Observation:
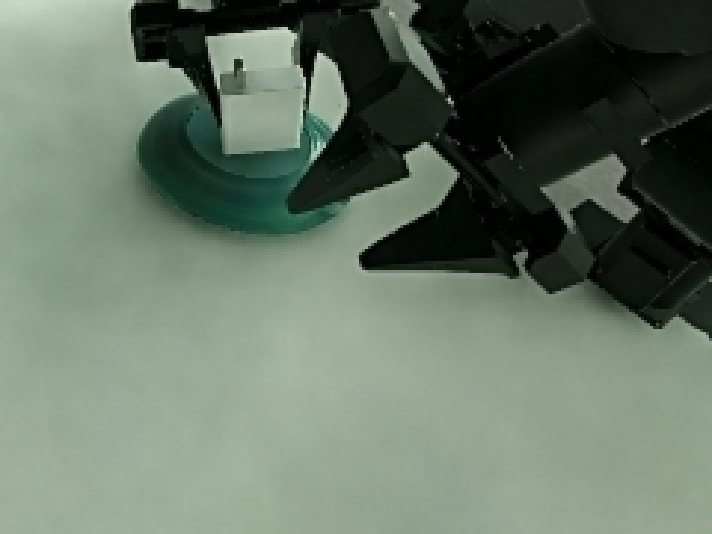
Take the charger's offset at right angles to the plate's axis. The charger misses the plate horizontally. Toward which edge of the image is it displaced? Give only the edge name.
right
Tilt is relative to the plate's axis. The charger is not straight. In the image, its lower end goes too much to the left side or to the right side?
right
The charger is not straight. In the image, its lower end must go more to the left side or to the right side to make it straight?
left
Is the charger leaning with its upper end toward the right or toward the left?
Its upper end is leaning toward the left.
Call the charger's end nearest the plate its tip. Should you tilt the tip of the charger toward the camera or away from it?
toward
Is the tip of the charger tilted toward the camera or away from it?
away
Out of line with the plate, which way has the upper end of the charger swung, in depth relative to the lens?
Toward the lens
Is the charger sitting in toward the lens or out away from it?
in
